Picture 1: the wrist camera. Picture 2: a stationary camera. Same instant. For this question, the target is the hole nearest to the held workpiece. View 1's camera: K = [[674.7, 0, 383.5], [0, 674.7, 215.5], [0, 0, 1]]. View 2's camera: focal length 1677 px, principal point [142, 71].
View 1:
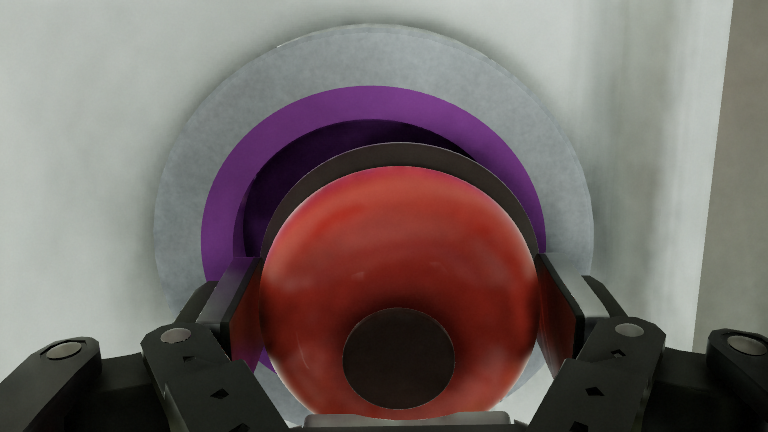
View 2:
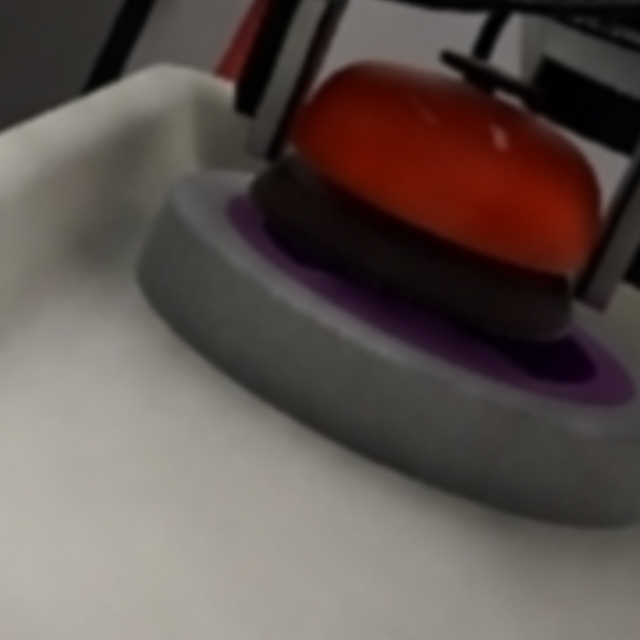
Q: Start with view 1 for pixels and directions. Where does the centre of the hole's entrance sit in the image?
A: [373, 255]

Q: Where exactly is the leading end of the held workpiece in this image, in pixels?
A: [399, 273]

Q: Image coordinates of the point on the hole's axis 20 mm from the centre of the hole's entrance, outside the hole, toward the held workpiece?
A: [370, 287]

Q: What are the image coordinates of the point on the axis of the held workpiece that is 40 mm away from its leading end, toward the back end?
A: [403, 352]

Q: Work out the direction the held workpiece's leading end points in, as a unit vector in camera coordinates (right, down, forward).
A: [0.00, -0.32, 0.95]

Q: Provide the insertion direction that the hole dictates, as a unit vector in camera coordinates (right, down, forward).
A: [0.01, -0.32, 0.95]

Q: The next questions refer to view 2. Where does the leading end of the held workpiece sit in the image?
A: [404, 259]

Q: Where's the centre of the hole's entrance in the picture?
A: [427, 291]

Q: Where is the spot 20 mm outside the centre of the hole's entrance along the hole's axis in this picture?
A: [467, 204]

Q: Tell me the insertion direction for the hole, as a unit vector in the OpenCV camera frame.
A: [-0.38, 0.91, 0.18]

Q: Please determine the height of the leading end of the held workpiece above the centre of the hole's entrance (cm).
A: 0.3 cm

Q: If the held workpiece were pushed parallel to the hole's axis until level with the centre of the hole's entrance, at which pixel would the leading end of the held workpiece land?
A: [398, 273]

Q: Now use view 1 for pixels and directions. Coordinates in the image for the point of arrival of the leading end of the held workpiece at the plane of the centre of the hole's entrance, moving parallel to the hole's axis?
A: [399, 268]

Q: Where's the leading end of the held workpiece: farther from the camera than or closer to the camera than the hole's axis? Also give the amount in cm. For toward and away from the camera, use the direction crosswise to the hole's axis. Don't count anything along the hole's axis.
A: farther, 0.3 cm

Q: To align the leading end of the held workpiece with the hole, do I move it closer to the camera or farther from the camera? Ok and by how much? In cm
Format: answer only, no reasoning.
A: closer, 0.3 cm

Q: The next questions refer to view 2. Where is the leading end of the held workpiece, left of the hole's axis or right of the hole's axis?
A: left
